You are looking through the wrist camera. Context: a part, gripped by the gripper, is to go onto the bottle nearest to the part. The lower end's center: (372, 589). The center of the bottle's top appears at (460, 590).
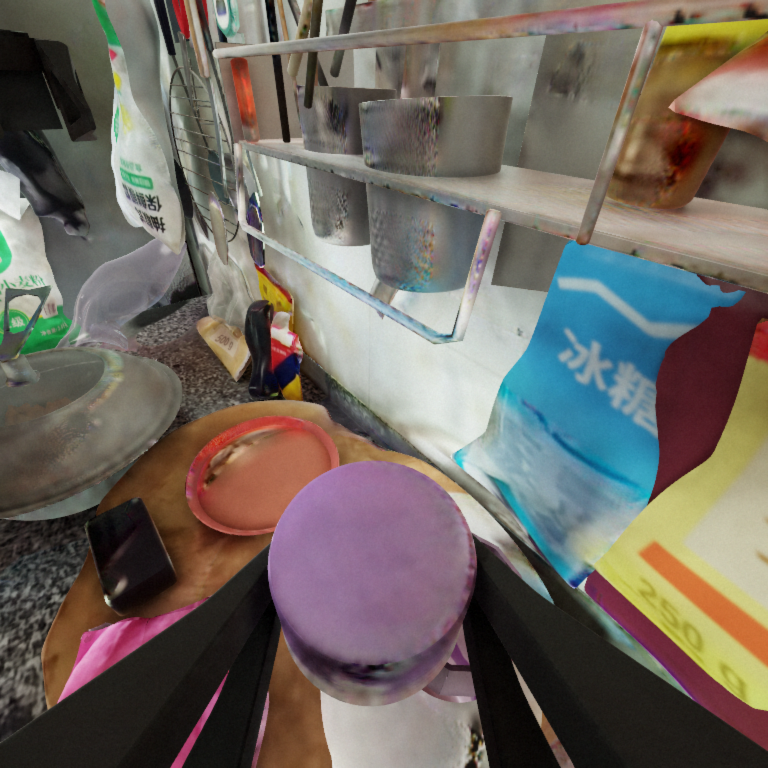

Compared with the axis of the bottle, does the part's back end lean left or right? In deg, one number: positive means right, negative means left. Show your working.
Lower end at (372, 589)
20 mm back along its center line: (372, 556)
If it were straight, that would be at (373, 552)
The difference has a component of 0.6 px right
At about 4.18 px/mm, that's 0.6 / 4.18 = 0.1 mm
Its back end leans asin(0.1 / 20) = 0° that way
So: 0

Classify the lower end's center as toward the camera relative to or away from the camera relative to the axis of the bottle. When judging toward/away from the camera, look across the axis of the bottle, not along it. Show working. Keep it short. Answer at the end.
Lower end at (372, 589), bottle at (460, 590)
Gap along the axis ≈ 15.3 mm
Pushed straight on, it lands at (371, 612)
Its miss has a component of 48.3 px toward the camera
Scale that way ≈ 3.44 px/mm
Offset = 48.3 / 3.44 = 14.0 mm
So: toward

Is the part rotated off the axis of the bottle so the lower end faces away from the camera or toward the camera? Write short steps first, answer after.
If it were straight, the part would be seen about 23° from end-on
It's seen about 20° from end-on
Its back end leans 23 - 20 = 3° toward the camera, so its lower end points away from the camera
So: away
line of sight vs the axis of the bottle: 26 deg
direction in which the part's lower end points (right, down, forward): [-0.03, 0.75, 0.66]
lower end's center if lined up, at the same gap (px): (468, 567)
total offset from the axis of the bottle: 28.3 mm
